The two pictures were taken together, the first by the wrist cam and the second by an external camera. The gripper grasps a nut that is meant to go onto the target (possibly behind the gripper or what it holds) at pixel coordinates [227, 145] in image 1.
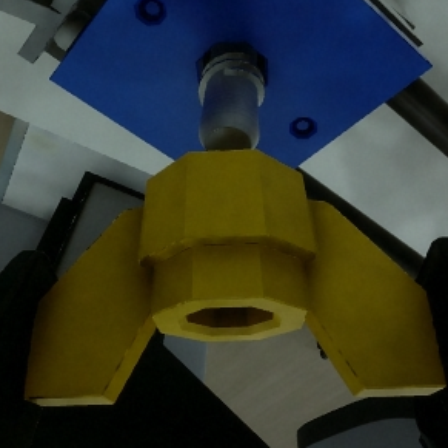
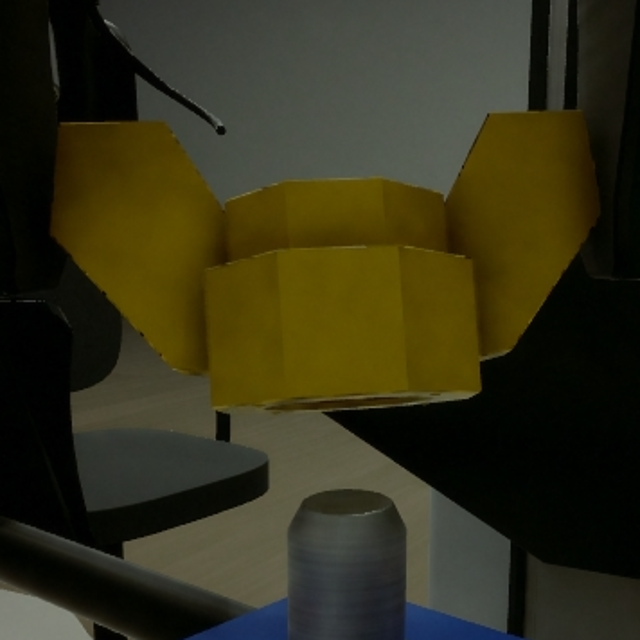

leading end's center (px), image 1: x=225, y=190
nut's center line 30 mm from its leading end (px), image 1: x=230, y=341
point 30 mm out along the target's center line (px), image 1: x=221, y=249
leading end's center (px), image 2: x=350, y=406
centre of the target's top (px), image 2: x=347, y=501
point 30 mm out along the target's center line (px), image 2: x=348, y=275
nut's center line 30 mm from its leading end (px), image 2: x=335, y=185
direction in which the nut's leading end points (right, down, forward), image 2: [0.07, 1.00, -0.04]
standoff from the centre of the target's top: 0.0124 m
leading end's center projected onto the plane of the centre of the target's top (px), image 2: x=349, y=494
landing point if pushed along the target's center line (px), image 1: x=227, y=154
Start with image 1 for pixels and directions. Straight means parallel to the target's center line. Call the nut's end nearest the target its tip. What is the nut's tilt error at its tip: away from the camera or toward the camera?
The tip is off by 14° toward the camera.
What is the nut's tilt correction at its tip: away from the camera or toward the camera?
The tip needs 14° away from the camera.
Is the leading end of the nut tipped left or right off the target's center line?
left
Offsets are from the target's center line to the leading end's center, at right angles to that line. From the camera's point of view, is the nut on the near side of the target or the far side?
The far side.
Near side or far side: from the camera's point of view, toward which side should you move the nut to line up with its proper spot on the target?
Near side
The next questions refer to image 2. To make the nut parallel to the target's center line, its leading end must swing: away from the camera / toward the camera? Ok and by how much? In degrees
away, 14°
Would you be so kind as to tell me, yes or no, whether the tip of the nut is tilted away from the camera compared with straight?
No
